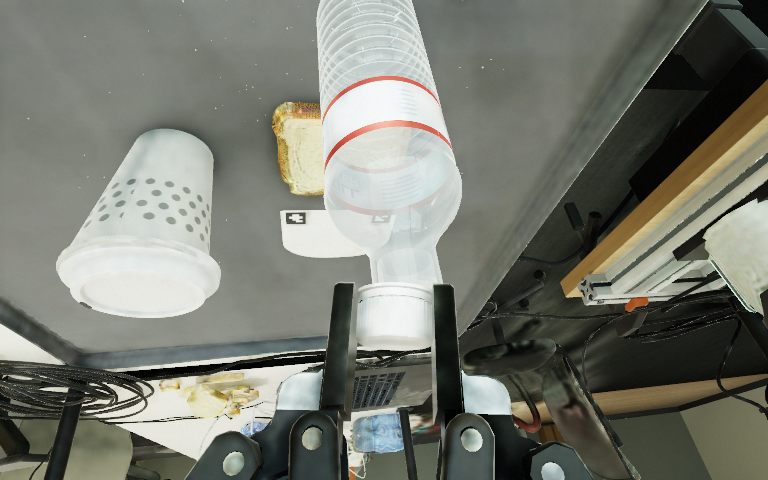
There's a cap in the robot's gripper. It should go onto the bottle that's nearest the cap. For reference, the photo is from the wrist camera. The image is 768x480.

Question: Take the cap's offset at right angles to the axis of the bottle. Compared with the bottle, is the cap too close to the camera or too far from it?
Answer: Too close
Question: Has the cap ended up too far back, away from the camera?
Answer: No
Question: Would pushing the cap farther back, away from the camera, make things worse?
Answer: No
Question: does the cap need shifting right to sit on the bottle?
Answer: yes
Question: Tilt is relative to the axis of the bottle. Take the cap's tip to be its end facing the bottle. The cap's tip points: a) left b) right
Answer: b
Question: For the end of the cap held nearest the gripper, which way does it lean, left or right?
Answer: left
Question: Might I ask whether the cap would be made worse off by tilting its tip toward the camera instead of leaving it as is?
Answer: Yes
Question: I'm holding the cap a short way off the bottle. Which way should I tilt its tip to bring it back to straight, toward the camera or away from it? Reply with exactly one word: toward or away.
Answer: away
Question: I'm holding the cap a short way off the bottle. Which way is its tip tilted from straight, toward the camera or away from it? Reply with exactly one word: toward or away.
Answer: toward
